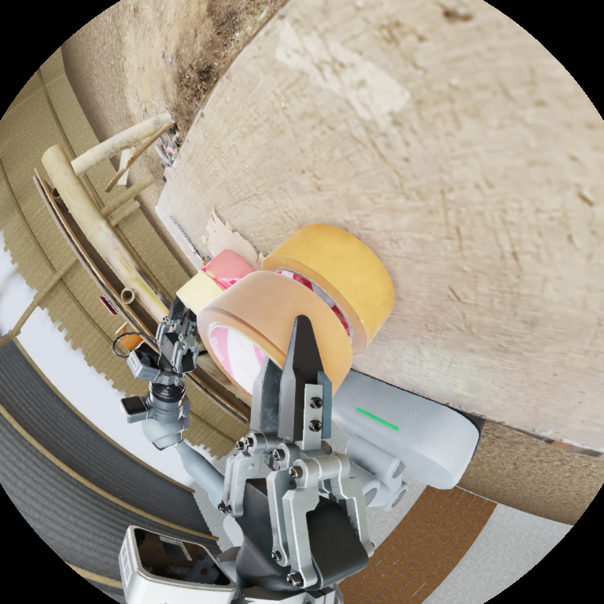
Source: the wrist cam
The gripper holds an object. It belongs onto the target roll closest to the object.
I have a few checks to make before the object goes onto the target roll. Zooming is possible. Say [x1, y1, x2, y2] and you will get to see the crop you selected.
[200, 150, 440, 390]
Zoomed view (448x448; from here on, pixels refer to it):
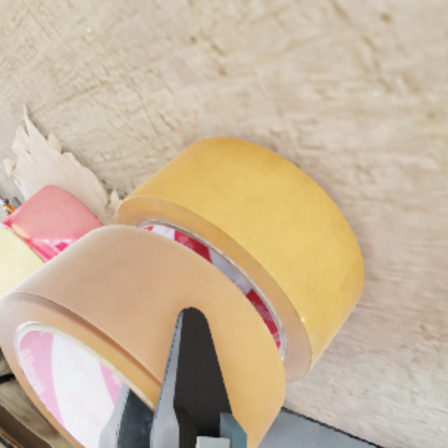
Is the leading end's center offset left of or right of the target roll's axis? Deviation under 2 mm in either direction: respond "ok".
ok
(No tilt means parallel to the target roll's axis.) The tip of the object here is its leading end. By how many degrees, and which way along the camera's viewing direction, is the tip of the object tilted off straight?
17° away from the camera
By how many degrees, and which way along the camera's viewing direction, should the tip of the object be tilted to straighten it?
17° toward the camera
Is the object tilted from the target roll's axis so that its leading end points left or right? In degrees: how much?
0°
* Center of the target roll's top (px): (203, 299)
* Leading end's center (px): (165, 341)
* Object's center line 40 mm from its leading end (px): (100, 411)
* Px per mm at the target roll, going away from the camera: 0.9
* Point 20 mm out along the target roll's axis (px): (171, 333)
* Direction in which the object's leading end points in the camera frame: [0.54, -0.54, 0.64]
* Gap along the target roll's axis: 24 mm
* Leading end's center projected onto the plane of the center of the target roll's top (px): (203, 300)
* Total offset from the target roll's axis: 1 mm
